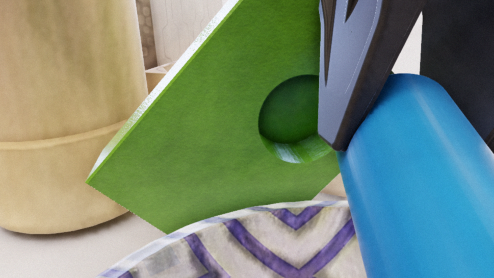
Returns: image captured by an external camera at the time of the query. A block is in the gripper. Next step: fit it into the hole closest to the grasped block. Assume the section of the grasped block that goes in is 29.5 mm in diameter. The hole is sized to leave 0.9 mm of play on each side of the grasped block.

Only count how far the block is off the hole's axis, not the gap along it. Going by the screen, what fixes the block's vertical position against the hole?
Bring it lower

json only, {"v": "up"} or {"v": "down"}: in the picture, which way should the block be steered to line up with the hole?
{"v": "down"}

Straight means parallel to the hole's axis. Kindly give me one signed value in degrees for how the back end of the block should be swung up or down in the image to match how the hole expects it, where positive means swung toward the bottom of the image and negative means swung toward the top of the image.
-18°

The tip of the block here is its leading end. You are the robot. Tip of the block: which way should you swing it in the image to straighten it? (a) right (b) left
b

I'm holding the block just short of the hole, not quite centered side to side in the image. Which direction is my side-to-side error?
Rightward.
